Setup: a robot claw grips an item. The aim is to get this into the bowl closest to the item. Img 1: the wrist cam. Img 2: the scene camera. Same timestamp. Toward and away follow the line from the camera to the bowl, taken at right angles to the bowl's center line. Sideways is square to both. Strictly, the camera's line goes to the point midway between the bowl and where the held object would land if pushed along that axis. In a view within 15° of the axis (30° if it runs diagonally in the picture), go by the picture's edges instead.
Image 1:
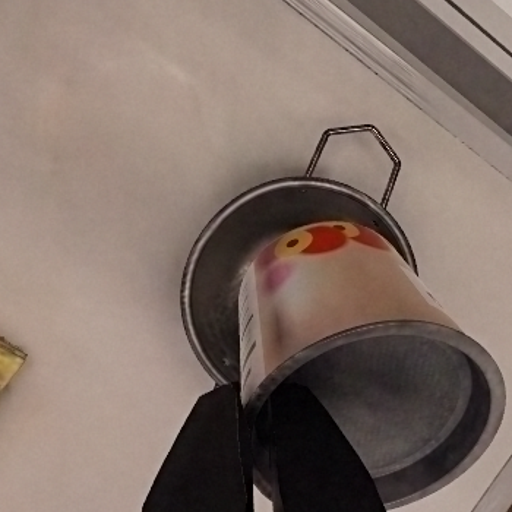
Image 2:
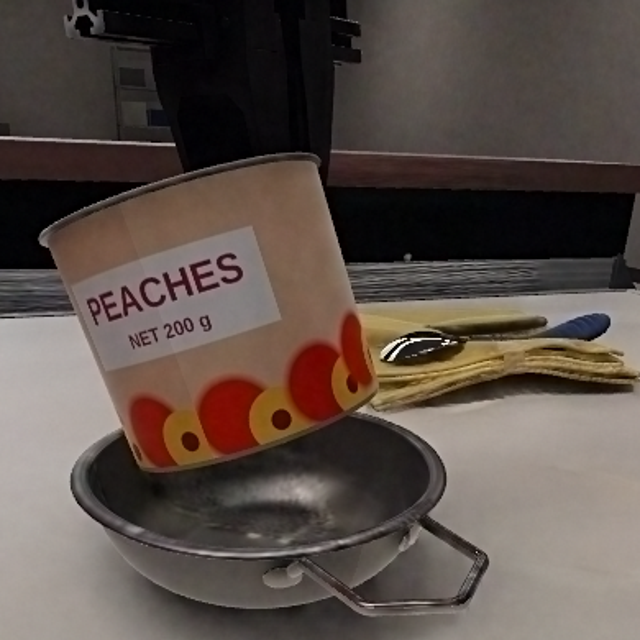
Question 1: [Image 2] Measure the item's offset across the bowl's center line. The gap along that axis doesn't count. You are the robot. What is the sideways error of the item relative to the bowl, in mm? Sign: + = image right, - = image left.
-0.9 mm

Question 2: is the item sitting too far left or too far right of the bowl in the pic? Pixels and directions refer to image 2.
too far left

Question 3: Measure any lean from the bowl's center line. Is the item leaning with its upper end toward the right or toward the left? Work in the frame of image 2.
Its upper end is leaning toward the left.

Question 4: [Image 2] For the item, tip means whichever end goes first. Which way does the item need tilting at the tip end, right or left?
Left

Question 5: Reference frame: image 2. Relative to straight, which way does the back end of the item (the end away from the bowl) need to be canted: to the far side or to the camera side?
Camera side

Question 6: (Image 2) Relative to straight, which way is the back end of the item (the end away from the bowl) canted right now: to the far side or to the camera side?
Far side

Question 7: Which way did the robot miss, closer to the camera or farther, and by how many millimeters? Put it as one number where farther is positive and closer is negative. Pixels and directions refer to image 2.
-7.0 mm

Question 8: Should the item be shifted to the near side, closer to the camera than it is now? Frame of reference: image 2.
No

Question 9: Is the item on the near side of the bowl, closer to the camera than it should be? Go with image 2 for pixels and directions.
Yes
